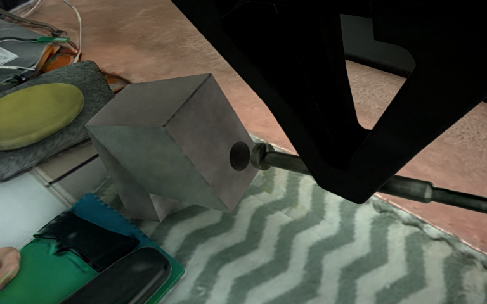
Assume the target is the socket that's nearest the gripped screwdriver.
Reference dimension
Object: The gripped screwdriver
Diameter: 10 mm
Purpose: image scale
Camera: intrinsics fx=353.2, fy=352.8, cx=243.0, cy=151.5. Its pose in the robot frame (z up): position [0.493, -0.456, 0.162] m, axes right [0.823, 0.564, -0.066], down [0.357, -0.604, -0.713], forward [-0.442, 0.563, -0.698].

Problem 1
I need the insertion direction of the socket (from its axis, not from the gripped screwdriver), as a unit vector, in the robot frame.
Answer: [-0.93, 0.00, -0.38]

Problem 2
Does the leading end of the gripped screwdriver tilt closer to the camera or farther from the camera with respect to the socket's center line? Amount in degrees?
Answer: Farther, 2 degrees

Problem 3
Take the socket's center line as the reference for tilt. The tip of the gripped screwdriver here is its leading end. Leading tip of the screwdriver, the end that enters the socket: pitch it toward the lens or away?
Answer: Toward the lens
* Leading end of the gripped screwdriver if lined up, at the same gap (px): (253, 157)

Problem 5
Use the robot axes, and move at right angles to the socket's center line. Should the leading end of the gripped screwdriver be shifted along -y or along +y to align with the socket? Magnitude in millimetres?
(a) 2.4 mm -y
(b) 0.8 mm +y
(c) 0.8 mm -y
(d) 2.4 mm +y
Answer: a
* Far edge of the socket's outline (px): (250, 157)
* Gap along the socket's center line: 6.9 mm
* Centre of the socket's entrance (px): (240, 156)

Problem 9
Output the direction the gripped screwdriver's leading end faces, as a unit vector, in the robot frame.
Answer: [-0.94, 0.09, -0.33]
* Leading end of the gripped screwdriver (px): (258, 155)
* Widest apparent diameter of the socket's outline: 30 px
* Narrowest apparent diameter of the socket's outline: 21 px
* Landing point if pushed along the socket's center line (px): (244, 154)
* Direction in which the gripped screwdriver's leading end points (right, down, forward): [-0.70, -0.15, 0.70]

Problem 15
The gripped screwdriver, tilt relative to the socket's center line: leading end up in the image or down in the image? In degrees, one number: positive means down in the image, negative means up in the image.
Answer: -6
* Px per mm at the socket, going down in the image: 2.6
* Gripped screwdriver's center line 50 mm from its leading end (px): (392, 184)

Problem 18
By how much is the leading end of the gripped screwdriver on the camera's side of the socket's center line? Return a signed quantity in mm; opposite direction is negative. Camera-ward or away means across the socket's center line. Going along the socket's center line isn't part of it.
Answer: -2.4

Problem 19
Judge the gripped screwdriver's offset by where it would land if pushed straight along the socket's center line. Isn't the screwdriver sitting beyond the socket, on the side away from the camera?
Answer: Yes
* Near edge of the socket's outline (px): (229, 155)
